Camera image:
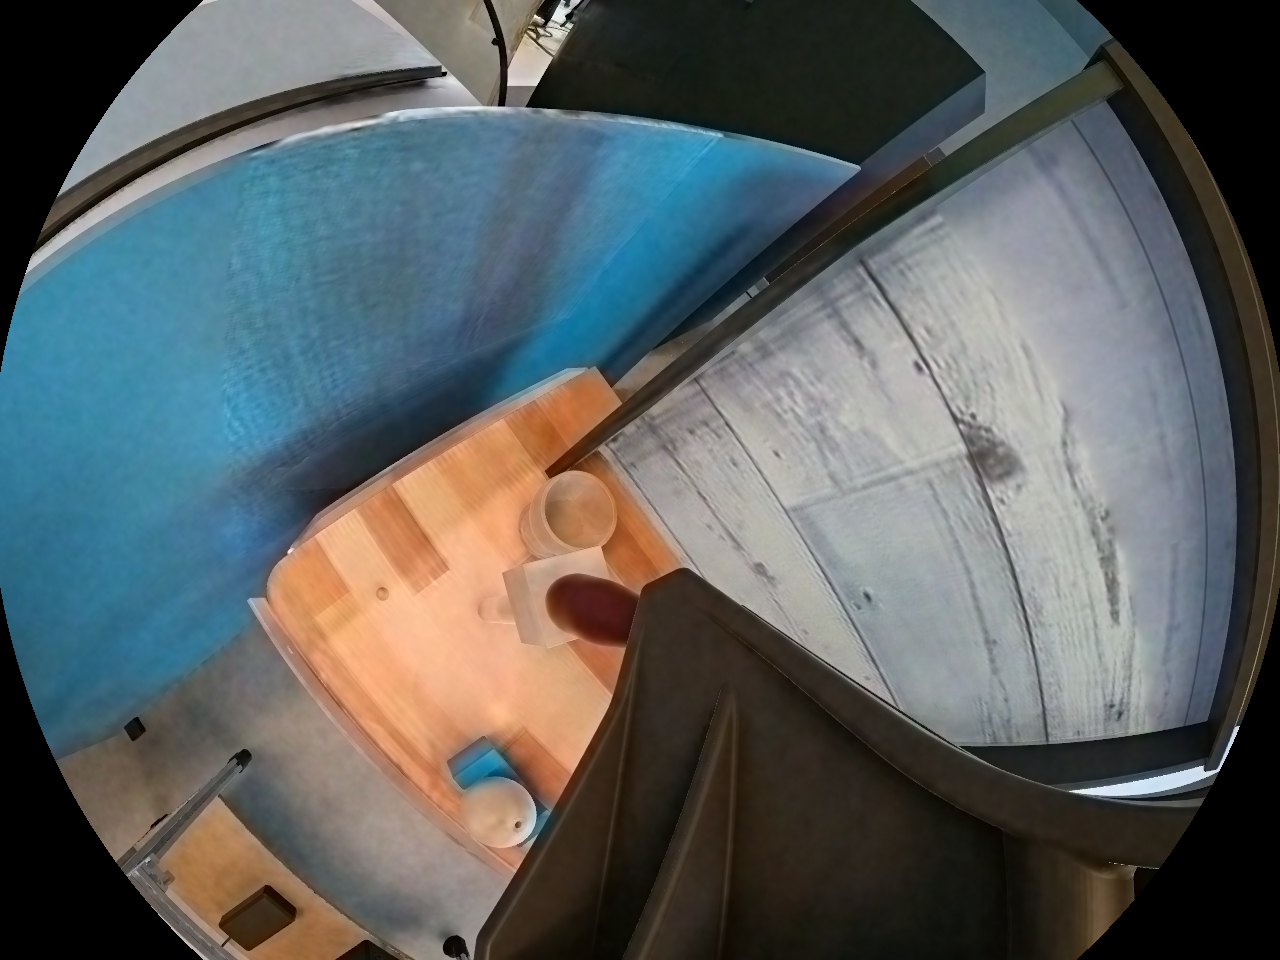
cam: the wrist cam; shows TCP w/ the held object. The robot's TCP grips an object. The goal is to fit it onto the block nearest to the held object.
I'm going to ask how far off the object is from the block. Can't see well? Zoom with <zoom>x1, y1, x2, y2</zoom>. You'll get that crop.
<zoom>480, 550, 680, 750</zoom>
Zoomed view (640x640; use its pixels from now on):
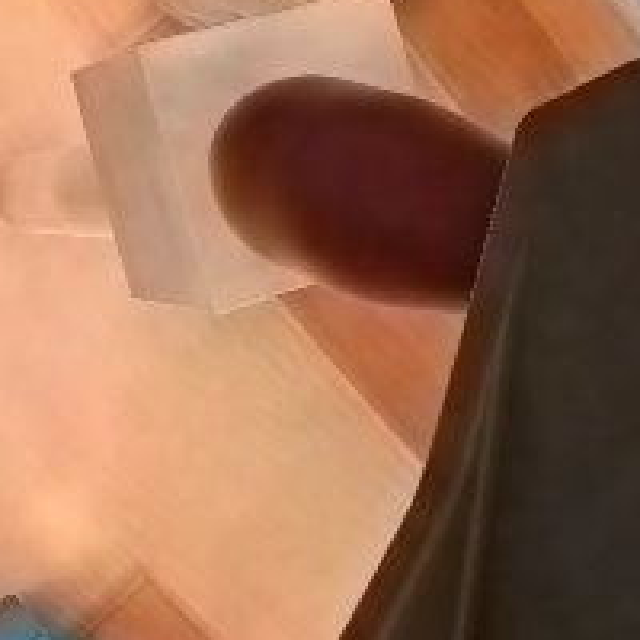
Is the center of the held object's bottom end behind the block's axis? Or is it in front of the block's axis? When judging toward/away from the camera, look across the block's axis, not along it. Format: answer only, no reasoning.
In front
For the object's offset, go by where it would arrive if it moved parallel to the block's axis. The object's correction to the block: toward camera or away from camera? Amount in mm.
Away from camera, 4 mm.
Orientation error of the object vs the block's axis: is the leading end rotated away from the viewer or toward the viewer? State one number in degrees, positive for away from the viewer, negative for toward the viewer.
-4
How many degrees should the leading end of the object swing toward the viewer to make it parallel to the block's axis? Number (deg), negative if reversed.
-4
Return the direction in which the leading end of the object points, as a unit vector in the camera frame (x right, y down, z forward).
[-0.58, 0.08, 0.81]
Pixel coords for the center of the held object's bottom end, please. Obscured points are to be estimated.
[278, 161]
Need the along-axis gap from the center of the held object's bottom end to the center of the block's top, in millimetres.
4 mm
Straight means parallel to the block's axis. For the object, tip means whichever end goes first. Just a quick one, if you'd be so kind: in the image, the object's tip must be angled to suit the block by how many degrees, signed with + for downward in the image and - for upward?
+12°
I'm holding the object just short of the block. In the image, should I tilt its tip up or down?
Down
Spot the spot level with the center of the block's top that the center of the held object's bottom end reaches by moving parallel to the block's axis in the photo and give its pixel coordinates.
[265, 163]
